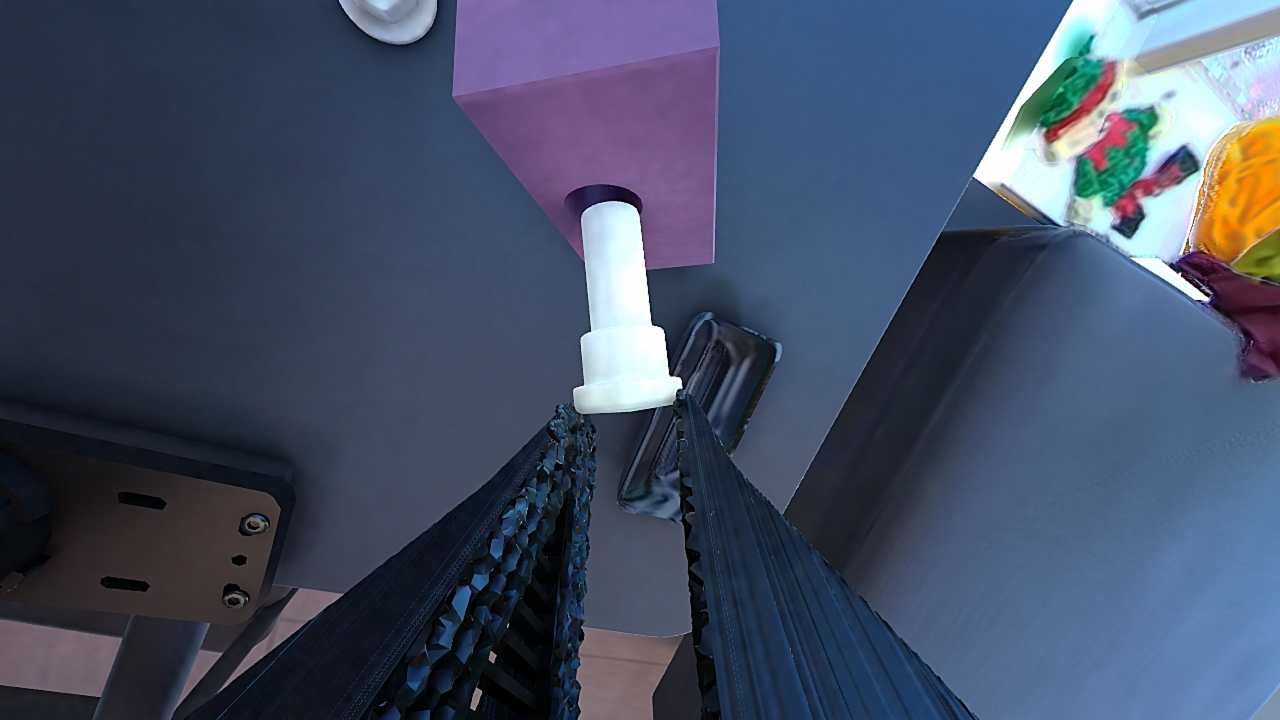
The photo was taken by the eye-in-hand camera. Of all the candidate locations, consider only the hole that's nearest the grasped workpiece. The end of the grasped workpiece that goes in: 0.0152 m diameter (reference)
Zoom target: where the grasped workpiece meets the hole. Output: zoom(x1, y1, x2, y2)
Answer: zoom(480, 70, 780, 370)
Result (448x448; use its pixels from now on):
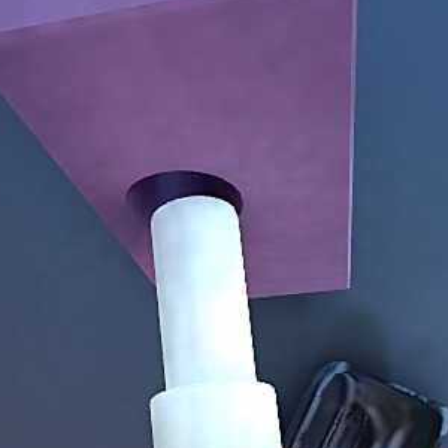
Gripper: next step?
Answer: Swing the grasped workpiece's tail end 5° to the left, pivoting on its leading end. Shift the grasped workpiece 2 mm further from the camera. Then slide it straight in.
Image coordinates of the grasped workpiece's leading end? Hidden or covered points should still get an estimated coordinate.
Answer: x=194, y=216
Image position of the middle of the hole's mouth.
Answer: x=184, y=205
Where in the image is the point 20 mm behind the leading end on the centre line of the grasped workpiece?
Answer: x=205, y=326
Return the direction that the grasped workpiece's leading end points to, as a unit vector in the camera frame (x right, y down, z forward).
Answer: [-0.11, -0.99, 0.12]
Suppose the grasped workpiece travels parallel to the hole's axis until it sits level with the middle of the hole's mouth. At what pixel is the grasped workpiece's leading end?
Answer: x=193, y=199
